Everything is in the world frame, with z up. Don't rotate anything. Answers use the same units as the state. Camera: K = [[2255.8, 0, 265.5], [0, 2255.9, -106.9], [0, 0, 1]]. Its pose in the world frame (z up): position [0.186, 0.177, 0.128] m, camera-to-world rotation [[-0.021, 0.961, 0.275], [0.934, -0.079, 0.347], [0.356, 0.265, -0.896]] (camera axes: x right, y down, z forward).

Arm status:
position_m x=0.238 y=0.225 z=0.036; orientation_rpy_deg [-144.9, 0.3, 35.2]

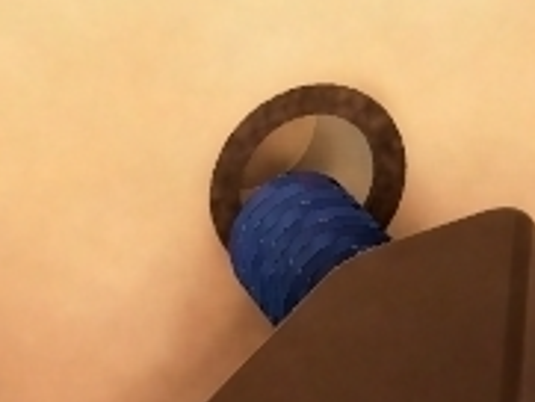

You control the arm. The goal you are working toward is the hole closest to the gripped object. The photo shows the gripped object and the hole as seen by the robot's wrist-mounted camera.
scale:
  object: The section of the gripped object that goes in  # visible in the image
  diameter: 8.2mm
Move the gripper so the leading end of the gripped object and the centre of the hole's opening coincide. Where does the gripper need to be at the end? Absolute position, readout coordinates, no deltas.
x=0.236 y=0.227 z=0.034
